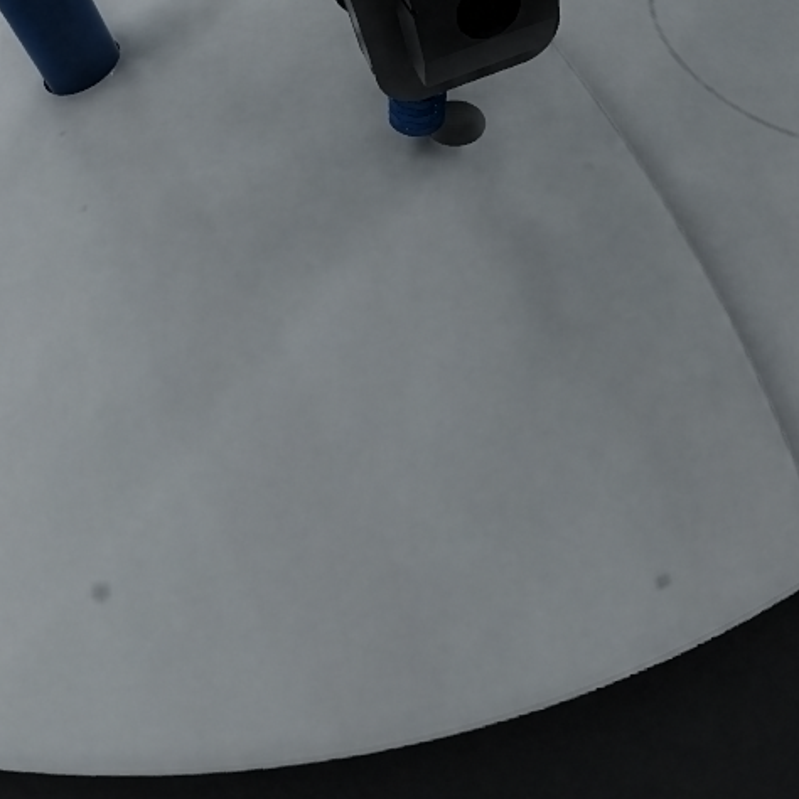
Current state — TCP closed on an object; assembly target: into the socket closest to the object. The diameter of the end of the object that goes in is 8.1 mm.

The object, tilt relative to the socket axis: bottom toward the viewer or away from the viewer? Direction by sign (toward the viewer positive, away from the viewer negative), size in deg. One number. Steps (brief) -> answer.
If it were straight, the object would be seen about 44° from end-on
It's seen about 45° from end-on
Its back end leans 45 - 44 = 1° away from the viewer, so its bottom points toward the viewer
Answer: +1
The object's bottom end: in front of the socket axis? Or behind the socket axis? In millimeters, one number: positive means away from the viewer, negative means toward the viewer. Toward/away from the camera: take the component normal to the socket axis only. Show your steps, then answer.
Bottom at (416, 116), socket at (455, 122)
Gap along the axis ≈ 3.4 mm
Pushed straight in, it lands at (418, 133)
Its miss has a component of 9.5 px toward the viewer
Scale that way ≈ 5.05 px/mm
Offset = 9.5 / 5.05 = 1.9 mm
Answer: -1.9
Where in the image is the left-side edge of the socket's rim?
(424, 123)
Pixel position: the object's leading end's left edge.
(388, 116)
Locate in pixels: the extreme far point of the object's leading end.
(416, 96)
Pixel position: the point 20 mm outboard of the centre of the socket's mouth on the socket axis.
(449, 13)
